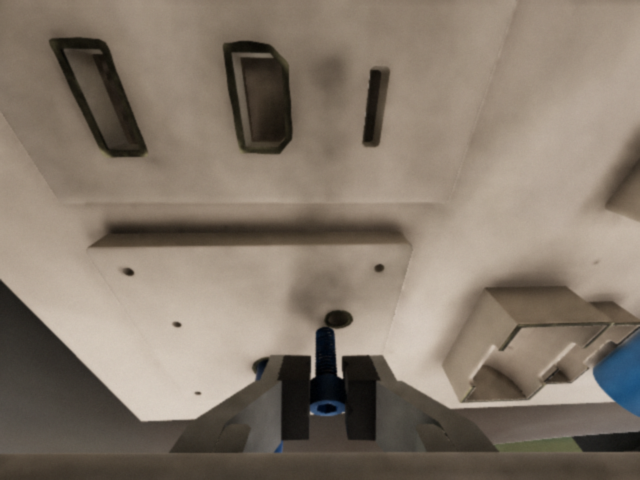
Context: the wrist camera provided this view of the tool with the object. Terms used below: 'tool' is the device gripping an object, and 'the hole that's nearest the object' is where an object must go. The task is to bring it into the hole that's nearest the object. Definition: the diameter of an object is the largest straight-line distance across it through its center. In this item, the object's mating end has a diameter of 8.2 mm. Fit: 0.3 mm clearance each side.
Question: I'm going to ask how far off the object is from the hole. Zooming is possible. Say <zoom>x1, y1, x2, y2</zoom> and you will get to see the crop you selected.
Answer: <zoom>250, 280, 390, 420</zoom>
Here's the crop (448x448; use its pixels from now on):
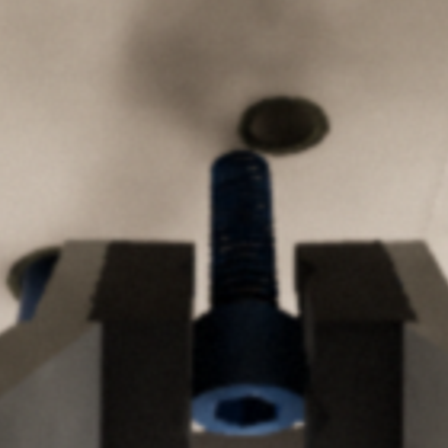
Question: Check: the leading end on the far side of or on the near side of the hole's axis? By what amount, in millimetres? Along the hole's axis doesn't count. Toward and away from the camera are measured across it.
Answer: 4 mm to the far side
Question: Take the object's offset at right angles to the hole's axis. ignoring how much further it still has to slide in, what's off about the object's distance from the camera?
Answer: it's too far
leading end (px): [240, 168]
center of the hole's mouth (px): [283, 127]
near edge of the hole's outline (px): [281, 105]
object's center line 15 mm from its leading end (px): [244, 282]
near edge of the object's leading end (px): [237, 149]
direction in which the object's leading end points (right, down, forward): [-0.01, -0.56, 0.83]
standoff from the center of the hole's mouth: 3 mm
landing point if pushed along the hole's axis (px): [239, 148]
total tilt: 2°
